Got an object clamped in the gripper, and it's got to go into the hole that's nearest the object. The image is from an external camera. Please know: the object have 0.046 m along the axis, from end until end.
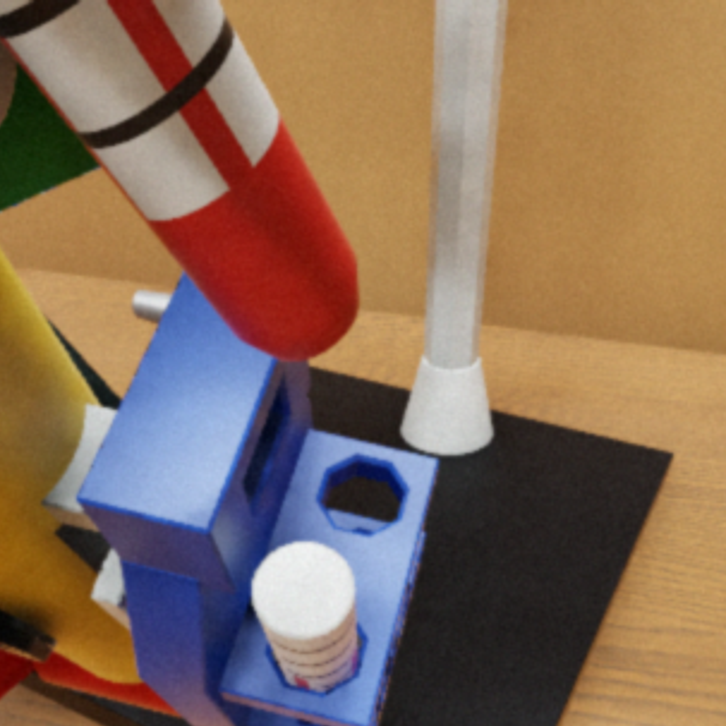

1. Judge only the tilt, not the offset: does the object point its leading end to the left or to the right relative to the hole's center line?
Right

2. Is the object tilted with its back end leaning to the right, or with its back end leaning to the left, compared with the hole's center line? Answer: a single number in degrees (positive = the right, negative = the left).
-24

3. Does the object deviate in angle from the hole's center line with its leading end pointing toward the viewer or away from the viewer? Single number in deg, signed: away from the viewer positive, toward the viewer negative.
-10

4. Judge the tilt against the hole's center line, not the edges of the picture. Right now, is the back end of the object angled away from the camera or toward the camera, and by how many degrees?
Away from the camera, 10 degrees

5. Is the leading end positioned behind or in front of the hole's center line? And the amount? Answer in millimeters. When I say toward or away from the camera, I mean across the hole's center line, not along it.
In front, 9.4 mm

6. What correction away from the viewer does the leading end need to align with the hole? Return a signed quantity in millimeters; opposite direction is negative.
9.4
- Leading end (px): [314, 323]
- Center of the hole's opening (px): [362, 494]
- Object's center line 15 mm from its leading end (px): [167, 102]
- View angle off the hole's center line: 28 degrees
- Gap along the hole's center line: 41.8 mm
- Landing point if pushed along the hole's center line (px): [338, 567]
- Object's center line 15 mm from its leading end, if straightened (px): [292, 102]
